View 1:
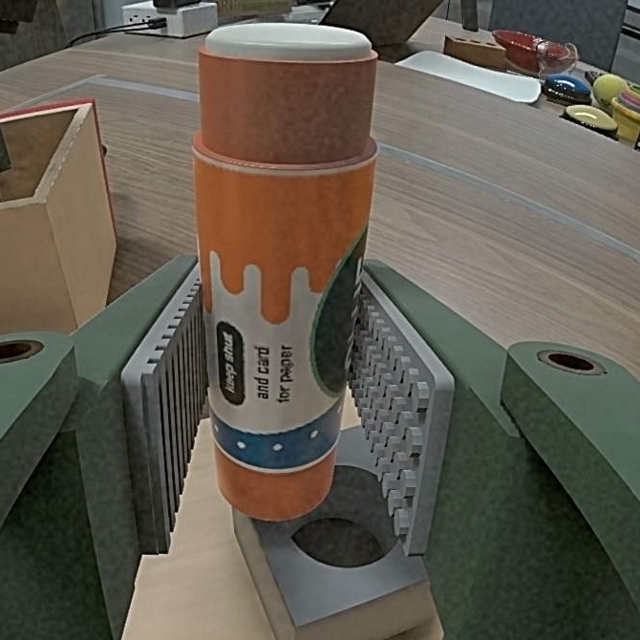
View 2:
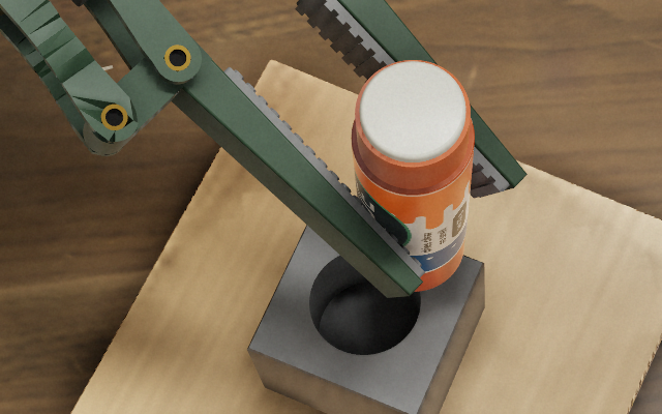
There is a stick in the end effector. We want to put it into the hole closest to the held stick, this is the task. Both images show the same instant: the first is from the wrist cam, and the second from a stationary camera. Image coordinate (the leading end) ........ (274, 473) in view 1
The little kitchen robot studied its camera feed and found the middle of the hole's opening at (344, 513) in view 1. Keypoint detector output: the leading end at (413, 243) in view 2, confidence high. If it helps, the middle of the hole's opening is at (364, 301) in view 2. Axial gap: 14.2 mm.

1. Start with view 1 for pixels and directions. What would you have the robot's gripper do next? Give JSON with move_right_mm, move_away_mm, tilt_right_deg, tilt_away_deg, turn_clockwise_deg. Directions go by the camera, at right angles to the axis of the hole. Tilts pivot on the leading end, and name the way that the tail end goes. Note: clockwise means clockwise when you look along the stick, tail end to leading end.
{"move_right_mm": 18.1, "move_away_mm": -0.1, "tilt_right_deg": 0, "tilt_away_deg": -4, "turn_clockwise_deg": 0}
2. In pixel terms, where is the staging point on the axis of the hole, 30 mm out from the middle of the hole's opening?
(359, 439)
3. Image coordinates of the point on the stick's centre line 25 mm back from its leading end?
(276, 395)
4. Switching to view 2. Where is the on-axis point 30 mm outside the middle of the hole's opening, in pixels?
(356, 263)
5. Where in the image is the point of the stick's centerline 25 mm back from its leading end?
(413, 213)
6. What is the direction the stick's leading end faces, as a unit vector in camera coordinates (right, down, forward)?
[0.05, 0.32, 0.94]
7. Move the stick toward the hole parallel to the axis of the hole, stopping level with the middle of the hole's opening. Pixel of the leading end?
(415, 261)
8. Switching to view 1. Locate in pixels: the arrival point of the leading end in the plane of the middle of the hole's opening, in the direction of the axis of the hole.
(273, 506)
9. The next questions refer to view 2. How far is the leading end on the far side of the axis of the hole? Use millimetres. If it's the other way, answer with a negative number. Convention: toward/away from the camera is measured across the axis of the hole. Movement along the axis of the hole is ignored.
9.1
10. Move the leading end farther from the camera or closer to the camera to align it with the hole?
closer
